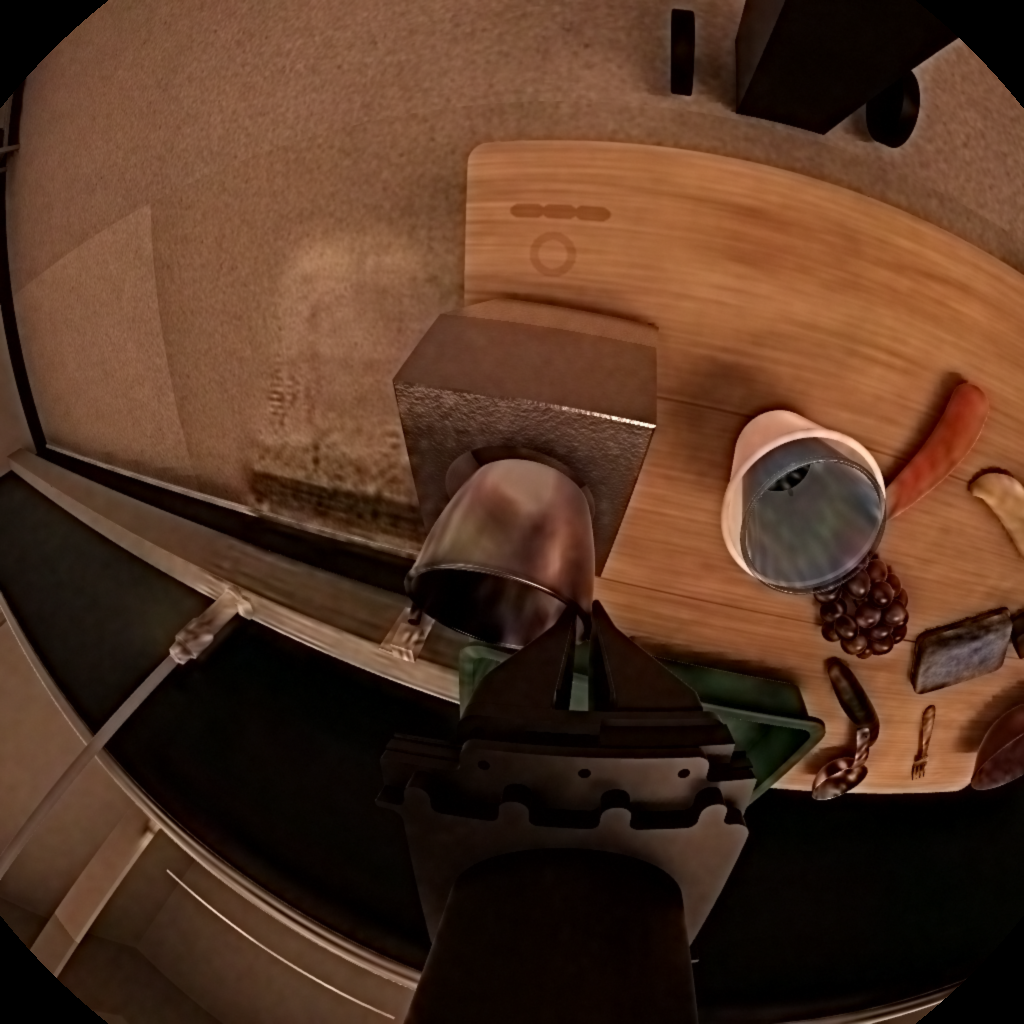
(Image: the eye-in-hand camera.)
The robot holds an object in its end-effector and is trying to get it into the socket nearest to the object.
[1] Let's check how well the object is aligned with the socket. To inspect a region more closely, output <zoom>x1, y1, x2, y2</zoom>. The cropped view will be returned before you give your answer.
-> <zoom>380, 390, 680, 690</zoom>
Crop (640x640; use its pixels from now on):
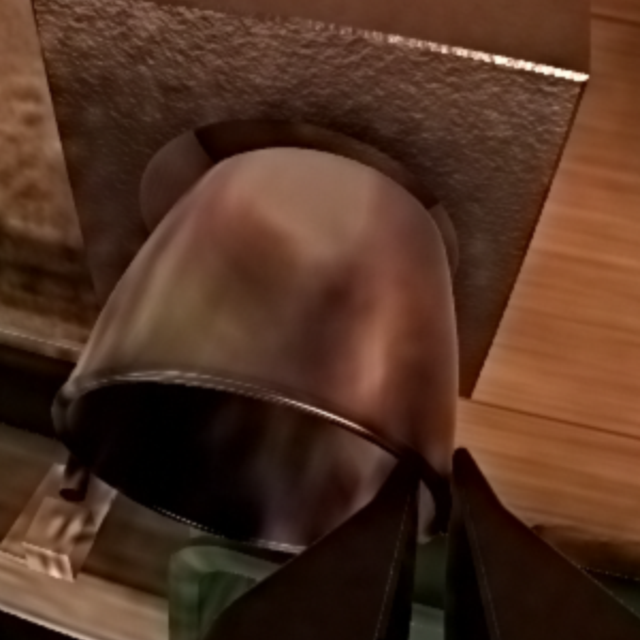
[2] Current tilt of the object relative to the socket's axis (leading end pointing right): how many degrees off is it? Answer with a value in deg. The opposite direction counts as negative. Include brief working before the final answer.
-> Leading end at (316, 229)
50 mm back along its center line: (256, 444)
If it were straight, that would be at (256, 443)
The difference has a component of 0.2 px left
At about 5.56 px/mm, that's 0.2 / 5.56 = 0.0 mm
Its back end leans asin(0.0 / 50) = 0° that way
Final answer: 0
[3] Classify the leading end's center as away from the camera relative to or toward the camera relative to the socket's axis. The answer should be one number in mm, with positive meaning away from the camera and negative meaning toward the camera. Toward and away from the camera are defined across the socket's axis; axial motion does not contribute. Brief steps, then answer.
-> Leading end at (316, 229), socket at (295, 237)
Gap along the axis ≈ 5.1 mm
Pushed straight in, it lands at (321, 211)
Its miss has a component of 32.4 px toward the camera
Scale that way ≈ 2.83 px/mm
Offset = 32.4 / 2.83 = 11.4 mm
Final answer: -11.4
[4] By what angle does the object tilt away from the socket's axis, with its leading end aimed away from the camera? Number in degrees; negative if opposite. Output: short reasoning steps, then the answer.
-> If it were straight, the object would be seen about 53° from end-on
It's seen about 54° from end-on
Its back end leans 54 - 53 = 1° away from the camera, so its leading end points toward the camera
Final answer: -1
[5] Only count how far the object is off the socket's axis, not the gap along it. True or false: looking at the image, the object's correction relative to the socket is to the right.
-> False
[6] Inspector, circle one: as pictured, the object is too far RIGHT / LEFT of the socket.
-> Right
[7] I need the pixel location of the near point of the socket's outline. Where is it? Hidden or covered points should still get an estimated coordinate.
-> (325, 128)
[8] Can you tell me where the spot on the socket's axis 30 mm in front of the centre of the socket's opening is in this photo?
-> (261, 351)
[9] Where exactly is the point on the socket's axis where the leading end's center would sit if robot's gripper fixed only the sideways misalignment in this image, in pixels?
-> (290, 255)
